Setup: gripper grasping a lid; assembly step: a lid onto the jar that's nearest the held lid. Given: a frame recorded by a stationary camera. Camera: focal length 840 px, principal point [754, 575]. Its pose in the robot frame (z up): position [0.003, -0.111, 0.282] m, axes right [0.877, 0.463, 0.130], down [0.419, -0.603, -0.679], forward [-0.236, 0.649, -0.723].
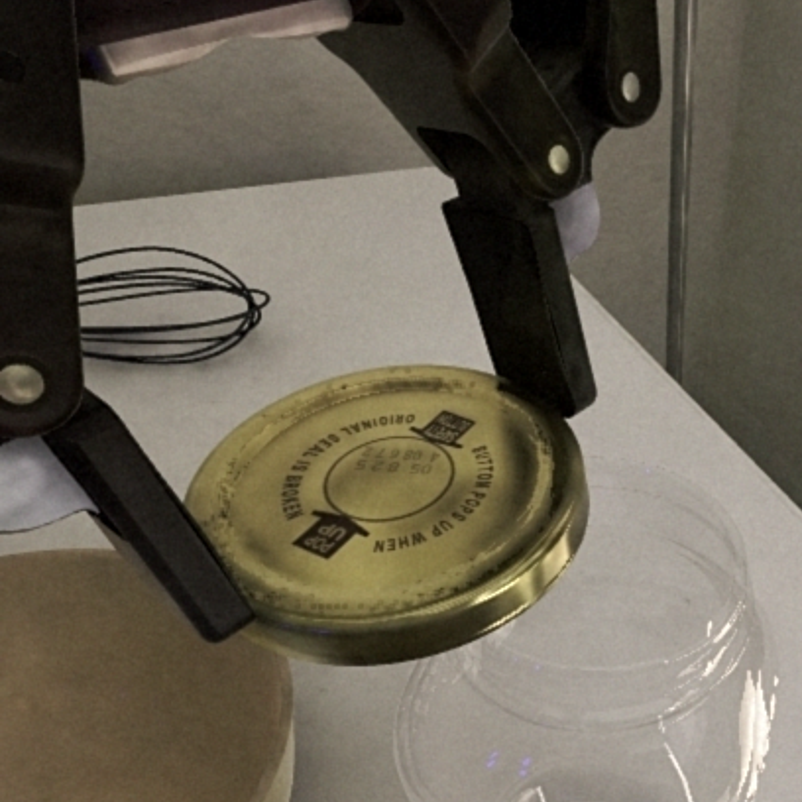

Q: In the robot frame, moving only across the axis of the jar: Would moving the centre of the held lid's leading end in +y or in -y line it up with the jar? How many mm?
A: +y, 17 mm

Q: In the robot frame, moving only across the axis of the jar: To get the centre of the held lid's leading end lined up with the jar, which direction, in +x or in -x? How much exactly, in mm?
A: +x, 31 mm

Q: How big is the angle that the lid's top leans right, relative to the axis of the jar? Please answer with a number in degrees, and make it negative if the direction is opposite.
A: -5

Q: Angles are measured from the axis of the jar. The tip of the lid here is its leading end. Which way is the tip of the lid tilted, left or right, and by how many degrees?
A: Right, 5 degrees

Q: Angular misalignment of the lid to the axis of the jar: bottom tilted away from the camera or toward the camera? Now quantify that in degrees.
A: away, 2 degrees

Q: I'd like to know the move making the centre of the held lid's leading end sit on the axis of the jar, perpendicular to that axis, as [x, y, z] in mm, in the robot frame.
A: [31.3, 16.6, 0.0]

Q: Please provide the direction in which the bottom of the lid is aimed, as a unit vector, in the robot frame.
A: [0.04, 0.08, -1.00]

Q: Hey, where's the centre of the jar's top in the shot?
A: [599, 550]

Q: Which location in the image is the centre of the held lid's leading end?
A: [404, 515]

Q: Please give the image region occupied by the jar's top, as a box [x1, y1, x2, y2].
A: [440, 454, 748, 672]

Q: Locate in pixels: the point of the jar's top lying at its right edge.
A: [744, 534]

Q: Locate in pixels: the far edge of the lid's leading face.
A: [401, 402]

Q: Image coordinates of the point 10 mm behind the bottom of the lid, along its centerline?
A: [389, 475]

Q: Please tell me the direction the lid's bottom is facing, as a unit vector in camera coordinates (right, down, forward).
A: [-0.06, 0.65, 0.76]

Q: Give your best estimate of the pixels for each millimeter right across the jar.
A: 5.3

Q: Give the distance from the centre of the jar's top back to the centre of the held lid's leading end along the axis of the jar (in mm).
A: 4 mm

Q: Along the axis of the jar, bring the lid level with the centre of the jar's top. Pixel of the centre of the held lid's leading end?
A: [408, 533]

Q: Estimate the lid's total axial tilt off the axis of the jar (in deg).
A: 5 degrees
